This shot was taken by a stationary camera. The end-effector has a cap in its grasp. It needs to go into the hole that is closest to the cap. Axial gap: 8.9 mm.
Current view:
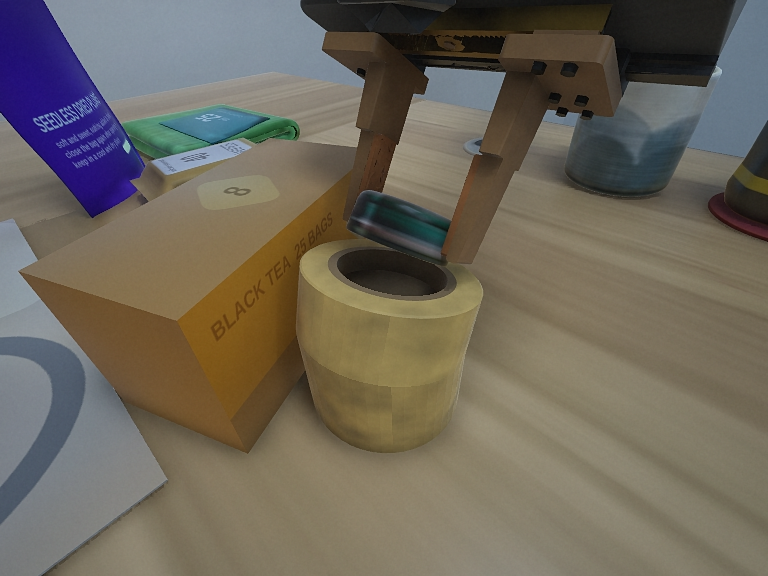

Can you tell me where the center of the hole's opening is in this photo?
[392, 269]
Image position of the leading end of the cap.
[396, 247]
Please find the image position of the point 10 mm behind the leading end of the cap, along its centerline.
[405, 223]
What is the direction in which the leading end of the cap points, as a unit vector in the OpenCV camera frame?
[-0.36, 0.92, 0.15]
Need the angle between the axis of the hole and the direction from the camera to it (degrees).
67.8 deg
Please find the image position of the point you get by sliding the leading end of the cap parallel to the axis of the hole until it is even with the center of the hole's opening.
[392, 268]
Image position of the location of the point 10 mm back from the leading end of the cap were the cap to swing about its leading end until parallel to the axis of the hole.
[400, 222]
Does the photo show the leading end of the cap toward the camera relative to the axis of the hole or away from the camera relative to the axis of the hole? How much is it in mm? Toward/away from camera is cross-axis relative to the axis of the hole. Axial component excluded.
away, 0.8 mm
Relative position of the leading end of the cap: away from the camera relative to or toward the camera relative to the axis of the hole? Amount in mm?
away, 0.8 mm
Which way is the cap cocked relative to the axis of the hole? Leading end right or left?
left
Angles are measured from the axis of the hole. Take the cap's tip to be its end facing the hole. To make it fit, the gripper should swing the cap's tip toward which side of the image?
Right
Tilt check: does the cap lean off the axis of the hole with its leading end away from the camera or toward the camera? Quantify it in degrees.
toward, 16.5 deg
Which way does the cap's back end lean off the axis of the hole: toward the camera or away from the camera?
away
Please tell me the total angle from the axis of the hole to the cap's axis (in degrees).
19.7 deg
